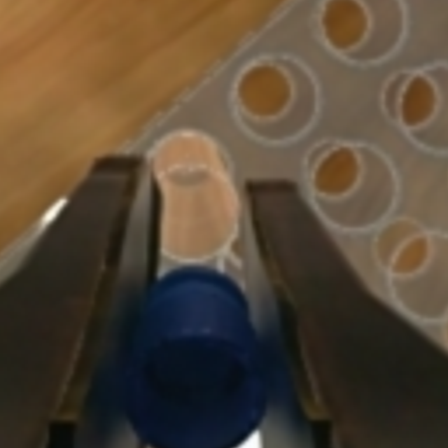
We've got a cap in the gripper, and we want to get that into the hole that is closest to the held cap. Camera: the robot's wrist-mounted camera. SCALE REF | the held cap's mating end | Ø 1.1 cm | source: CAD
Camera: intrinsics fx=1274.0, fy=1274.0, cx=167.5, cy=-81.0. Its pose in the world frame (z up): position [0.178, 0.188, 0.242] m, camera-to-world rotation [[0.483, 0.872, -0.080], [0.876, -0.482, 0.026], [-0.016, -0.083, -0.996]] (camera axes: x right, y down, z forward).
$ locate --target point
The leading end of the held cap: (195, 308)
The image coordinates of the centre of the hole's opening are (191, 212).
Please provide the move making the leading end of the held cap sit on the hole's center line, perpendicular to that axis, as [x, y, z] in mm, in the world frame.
[-5.3, 2.5, 0.0]

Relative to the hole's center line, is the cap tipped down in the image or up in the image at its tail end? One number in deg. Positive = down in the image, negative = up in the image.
15.9

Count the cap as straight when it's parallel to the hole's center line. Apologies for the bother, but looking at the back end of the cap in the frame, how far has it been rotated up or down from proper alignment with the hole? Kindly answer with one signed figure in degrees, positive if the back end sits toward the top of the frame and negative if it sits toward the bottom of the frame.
-15.9°

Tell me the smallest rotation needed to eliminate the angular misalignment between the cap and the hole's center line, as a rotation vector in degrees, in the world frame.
[-8, -14, 0]

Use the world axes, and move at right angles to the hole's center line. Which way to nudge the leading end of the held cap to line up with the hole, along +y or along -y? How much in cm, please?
+y, 0.25 cm

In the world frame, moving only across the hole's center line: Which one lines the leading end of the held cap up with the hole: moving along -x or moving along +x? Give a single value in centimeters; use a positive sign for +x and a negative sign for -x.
-0.53

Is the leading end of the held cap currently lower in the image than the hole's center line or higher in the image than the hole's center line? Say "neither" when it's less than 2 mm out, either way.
Lower

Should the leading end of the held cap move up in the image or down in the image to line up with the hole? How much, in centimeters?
Up, 0.59 cm

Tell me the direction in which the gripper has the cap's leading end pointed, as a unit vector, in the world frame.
[-0.23, 0.14, -0.96]
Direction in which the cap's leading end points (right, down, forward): [0.03, -0.19, 0.98]

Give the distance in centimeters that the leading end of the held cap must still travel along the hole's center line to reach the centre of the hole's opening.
Unclear from nearly end-on: probably 1.40 to 3.10 cm. A side view would help.
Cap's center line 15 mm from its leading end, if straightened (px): (196, 344)
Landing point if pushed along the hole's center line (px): (194, 260)
